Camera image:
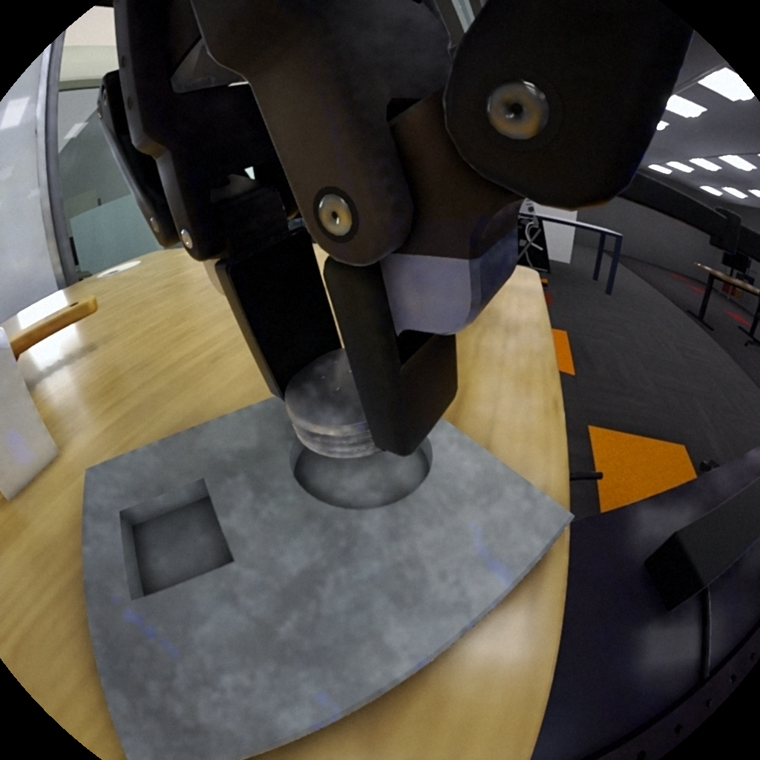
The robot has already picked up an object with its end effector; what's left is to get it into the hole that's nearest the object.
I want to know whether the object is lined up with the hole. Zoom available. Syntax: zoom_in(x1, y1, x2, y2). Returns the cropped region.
zoom_in(240, 300, 520, 580)
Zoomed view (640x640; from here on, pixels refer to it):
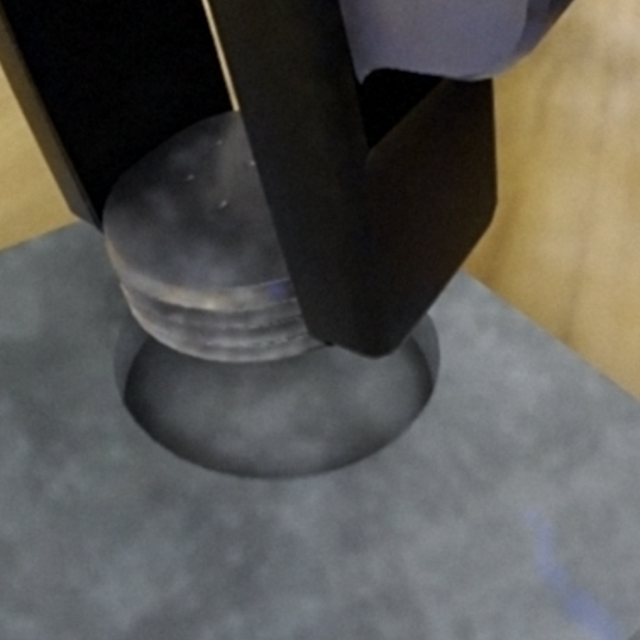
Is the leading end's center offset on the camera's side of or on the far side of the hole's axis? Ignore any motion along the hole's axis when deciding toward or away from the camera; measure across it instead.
far side
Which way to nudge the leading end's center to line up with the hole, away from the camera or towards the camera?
towards
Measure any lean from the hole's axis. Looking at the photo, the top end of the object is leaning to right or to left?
left
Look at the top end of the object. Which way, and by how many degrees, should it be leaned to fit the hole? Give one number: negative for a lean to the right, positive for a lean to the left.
-7.8°
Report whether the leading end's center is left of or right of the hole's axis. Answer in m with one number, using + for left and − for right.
0.000
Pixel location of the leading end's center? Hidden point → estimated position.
[268, 249]
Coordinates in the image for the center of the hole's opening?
[276, 343]
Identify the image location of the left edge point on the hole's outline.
[114, 348]
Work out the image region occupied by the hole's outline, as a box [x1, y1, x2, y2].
[113, 243, 440, 478]
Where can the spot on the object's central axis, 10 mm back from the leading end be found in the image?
[250, 168]
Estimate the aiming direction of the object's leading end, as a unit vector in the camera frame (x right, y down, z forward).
[0.13, 0.81, 0.57]
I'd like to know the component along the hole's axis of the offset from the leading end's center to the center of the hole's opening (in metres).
0.012 m
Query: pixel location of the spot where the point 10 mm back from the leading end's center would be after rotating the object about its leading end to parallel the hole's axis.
[265, 166]
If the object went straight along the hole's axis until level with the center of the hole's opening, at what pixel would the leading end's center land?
[272, 331]
